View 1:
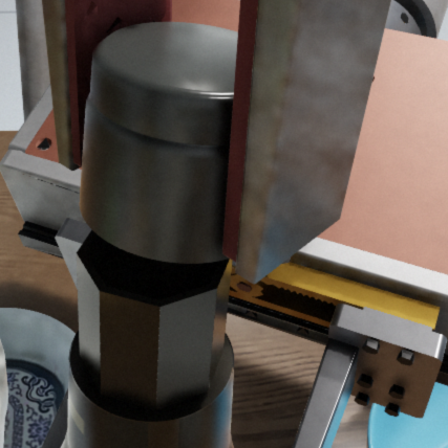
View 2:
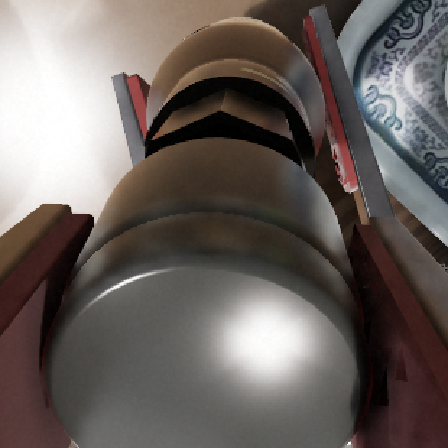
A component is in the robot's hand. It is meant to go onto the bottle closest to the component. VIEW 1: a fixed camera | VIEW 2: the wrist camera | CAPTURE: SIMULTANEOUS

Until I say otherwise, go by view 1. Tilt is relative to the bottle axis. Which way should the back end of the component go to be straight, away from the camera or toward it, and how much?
Toward the camera, 5 degrees.

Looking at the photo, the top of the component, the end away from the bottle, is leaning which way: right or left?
right

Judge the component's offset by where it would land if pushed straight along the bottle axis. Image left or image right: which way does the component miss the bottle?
Image right

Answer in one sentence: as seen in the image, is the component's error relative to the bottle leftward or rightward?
Its error is rightward.

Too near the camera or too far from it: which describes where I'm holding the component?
Too far from it.

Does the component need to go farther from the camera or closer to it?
Closer to the camera, by 3.1 mm.
